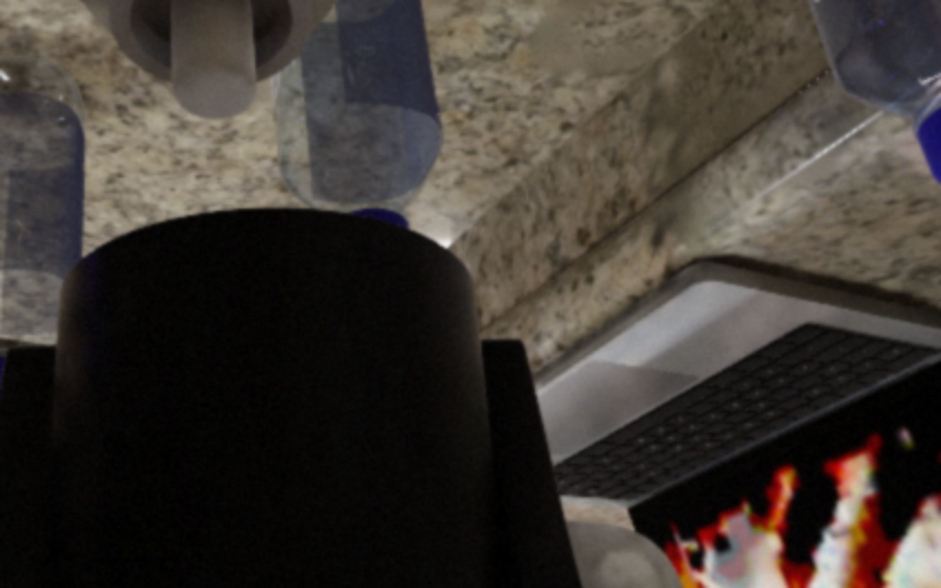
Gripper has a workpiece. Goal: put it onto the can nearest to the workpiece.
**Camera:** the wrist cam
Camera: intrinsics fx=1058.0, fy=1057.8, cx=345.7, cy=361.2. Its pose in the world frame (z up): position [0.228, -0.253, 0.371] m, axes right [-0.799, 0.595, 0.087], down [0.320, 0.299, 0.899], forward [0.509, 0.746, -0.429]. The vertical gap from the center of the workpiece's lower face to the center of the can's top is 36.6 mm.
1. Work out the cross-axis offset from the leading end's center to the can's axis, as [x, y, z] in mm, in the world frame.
[6.4, -1.3, 0.0]
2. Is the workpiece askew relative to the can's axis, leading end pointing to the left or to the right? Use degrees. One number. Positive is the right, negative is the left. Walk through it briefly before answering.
Leading end at (270, 309)
30 mm back along its center line: (276, 545)
If it were straight, that would be at (285, 540)
The difference has a component of 8.1 px to the left
At about 8.75 px/mm, that's 8.1 / 8.75 = 0.9 mm
Its back end leans asin(0.9 / 30) = 2° that way, so its leading end points to the right
Answer: 2
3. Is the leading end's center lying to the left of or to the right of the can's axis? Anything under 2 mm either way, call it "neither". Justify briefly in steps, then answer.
Leading end at (270, 309), can at (215, 97)
Gap along the axis ≈ 36.6 mm
Pushed straight on, it lands at (255, 81)
Its miss has a component of 41.0 px to the right
Scale that way ≈ 7.08 px/mm
Offset = 41.0 / 7.08 = 5.8 mm
Answer: right
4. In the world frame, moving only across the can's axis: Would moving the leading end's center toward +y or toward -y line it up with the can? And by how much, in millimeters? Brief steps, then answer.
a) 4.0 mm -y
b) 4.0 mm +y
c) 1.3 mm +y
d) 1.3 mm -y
Move to the right ≈ -5.8 mm, along [-0.77, 0.64, 0.00]
Move further from the camera ≈ 3.1 mm, along [0.64, 0.77, 0.00]
y: -5.8 × 0.64 + 3.1 × 0.77 = -1.3 mm
Answer: d
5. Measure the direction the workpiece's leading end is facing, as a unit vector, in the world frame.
[-0.07, -0.03, -1.00]
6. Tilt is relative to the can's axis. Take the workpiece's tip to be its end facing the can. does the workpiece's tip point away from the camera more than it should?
no
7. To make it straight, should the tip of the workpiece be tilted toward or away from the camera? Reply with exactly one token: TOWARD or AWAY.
AWAY
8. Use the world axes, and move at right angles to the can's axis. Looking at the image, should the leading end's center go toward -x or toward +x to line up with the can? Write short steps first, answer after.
Move to the right ≈ -5.8 mm, along [-0.77, 0.64, 0.00]
Move further from the camera ≈ 3.1 mm, along [0.64, 0.77, 0.00]
x: -5.8 × -0.77 + 3.1 × 0.64 = 6.4 mm
Answer: +x
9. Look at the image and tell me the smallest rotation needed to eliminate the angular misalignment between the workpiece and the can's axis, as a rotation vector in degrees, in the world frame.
[2, -4, 0]
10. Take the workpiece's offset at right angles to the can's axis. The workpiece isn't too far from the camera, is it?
No, it isn't.
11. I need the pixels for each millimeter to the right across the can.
7.0
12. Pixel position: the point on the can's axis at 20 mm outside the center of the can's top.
(220, 214)
